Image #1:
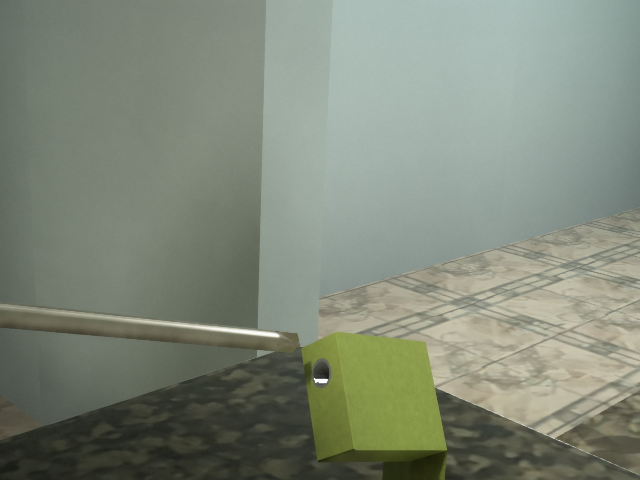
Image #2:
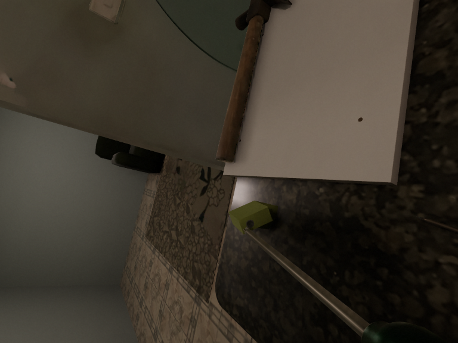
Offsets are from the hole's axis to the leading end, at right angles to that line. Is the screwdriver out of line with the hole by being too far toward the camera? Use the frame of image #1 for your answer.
No
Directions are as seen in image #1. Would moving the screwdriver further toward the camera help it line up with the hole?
Yes
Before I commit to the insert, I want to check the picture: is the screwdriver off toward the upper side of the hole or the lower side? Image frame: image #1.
It's off toward the upper side in the picture.
